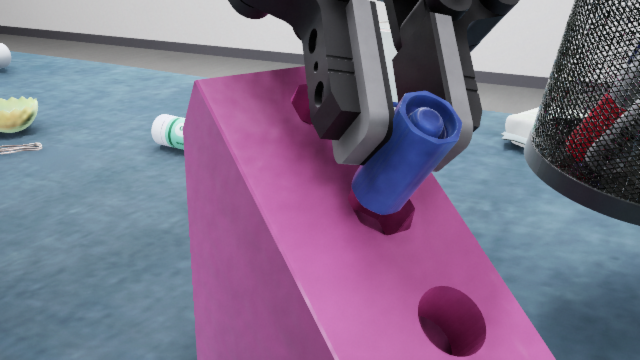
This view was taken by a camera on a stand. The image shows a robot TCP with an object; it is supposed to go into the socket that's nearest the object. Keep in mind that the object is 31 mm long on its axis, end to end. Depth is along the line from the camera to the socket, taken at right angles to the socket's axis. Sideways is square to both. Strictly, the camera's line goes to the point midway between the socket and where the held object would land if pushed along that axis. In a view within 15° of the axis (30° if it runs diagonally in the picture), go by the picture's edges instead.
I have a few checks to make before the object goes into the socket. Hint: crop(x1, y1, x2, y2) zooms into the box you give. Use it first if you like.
crop(290, 60, 510, 280)
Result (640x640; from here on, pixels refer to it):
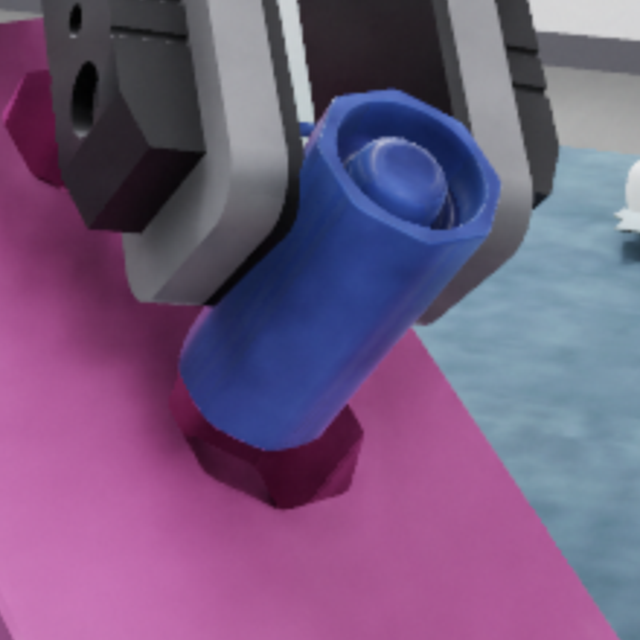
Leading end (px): (255, 381)
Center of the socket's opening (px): (267, 419)
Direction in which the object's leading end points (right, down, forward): [-0.33, 0.57, 0.75]
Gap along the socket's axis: 9.8 mm
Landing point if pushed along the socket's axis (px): (215, 439)
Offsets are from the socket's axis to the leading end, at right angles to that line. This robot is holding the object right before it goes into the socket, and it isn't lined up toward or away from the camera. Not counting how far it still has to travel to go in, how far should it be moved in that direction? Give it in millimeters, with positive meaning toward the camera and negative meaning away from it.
-6.0 mm
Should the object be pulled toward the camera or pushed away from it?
pushed
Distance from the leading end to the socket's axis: 6.7 mm
